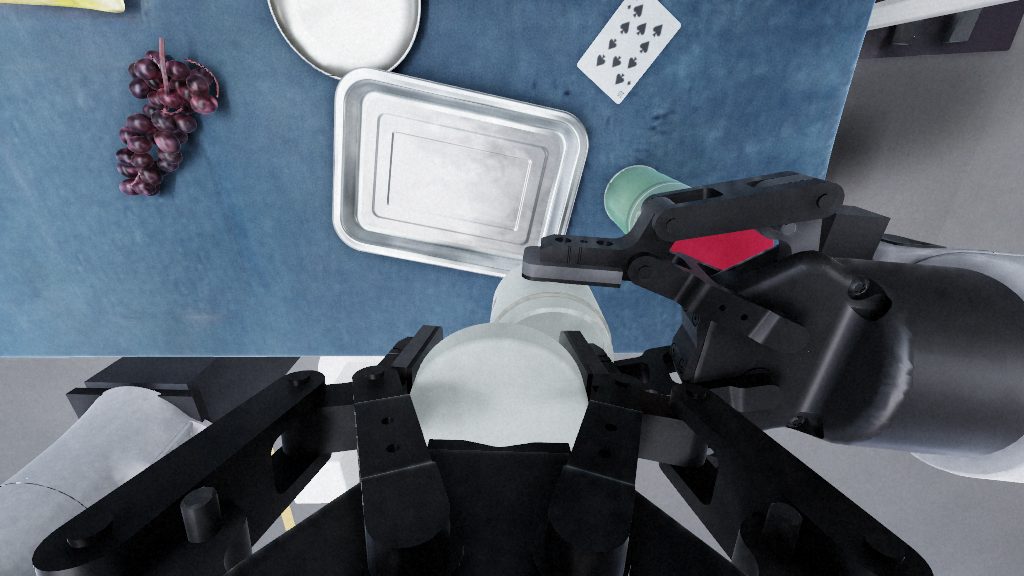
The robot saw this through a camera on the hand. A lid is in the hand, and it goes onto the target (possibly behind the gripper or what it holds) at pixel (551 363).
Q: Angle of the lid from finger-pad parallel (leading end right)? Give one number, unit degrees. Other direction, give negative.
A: 0
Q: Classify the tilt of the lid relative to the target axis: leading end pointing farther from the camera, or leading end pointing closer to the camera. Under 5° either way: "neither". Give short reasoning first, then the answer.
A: Leading end at (499, 396)
10 mm back along its center line: (498, 418)
If it were straight, that would be at (498, 419)
The difference has a component of 0.8 px closer to the camera
At about 2.66 px/mm, that's 0.8 / 2.66 = 0.3 mm
Its rear end leans asin(0.3 / 10) = 2° that way, so its leading end points farther from the camera
Final answer: neither
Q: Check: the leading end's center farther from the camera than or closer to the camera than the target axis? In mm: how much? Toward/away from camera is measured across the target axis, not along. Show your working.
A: Leading end at (499, 396), target at (551, 363)
Gap along the axis ≈ 19.7 mm
Pushed straight on, it lands at (500, 360)
Its miss has a component of 4.9 px closer to the camera
Scale that way ≈ 2.32 px/mm
Offset = 4.9 / 2.32 = 2.1 mm
Final answer: 2.1 mm closer
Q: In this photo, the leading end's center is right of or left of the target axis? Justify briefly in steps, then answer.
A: Leading end at (499, 396), target at (551, 363)
Gap along the axis ≈ 19.7 mm
Pushed straight on, it lands at (500, 360)
Its miss has a component of 50.0 px left
Scale that way ≈ 2.78 px/mm
Offset = 50.0 / 2.78 = 18.0 mm
Final answer: left
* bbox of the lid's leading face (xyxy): [414, 322, 583, 460]
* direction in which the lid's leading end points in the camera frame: [-0.01, -0.39, 0.92]
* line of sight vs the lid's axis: 38°
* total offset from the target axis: 18.1 mm
